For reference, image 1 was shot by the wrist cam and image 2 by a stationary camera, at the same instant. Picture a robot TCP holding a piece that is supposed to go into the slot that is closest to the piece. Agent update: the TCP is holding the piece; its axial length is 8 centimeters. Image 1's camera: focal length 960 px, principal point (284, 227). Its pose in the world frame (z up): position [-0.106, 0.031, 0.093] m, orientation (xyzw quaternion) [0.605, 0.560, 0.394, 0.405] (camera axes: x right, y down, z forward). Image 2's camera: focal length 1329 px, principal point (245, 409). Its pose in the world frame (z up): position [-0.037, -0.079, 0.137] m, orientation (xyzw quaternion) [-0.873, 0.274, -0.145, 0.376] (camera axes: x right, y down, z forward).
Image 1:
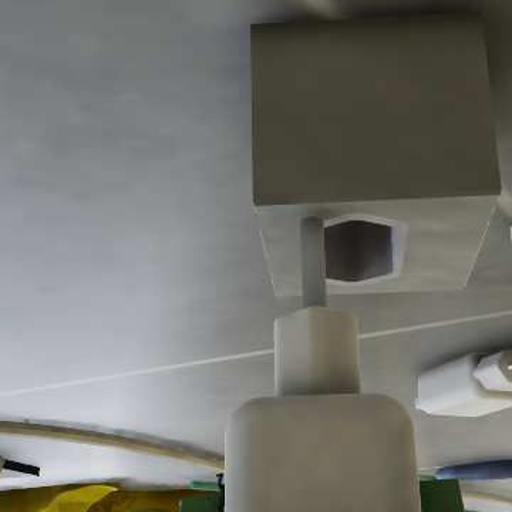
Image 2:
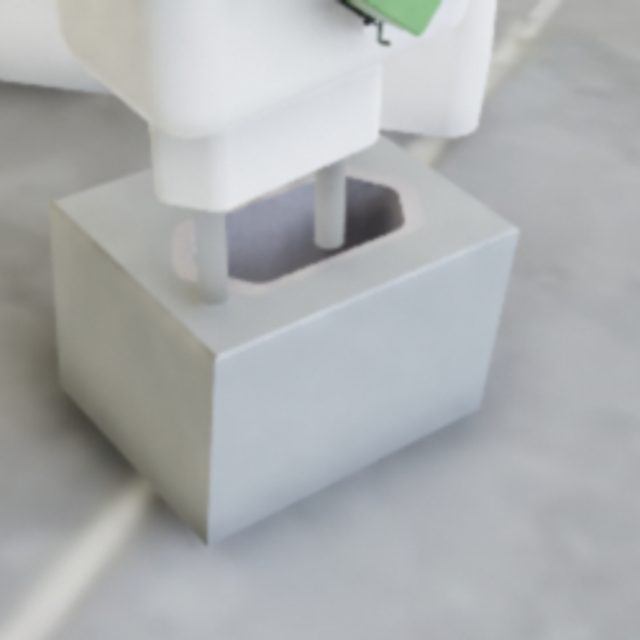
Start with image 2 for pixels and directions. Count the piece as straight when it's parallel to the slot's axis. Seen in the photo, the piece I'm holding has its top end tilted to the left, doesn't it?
Yes
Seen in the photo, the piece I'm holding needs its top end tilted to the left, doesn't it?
No
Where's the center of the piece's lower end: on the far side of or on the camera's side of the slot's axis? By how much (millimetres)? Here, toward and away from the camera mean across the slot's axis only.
12.2 mm to the camera's side
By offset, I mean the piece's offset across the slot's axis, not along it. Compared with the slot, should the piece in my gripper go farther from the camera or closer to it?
It should go farther from the camera.
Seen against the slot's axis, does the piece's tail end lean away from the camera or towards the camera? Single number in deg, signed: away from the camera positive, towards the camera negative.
-3
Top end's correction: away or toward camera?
away
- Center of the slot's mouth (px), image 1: (353, 253)
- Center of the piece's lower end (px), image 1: (312, 245)
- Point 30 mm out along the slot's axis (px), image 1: (362, 417)
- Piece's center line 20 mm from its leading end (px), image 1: (317, 354)
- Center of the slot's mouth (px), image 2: (300, 226)
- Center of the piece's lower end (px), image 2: (272, 267)
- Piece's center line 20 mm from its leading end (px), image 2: (269, 135)
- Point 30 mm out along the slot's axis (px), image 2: (318, 20)
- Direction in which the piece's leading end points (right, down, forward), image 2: [0.03, 0.70, 0.71]
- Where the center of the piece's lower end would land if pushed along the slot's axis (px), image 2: (271, 278)
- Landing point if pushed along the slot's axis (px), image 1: (312, 236)
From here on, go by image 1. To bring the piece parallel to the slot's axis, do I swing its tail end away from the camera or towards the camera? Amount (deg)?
6 deg away
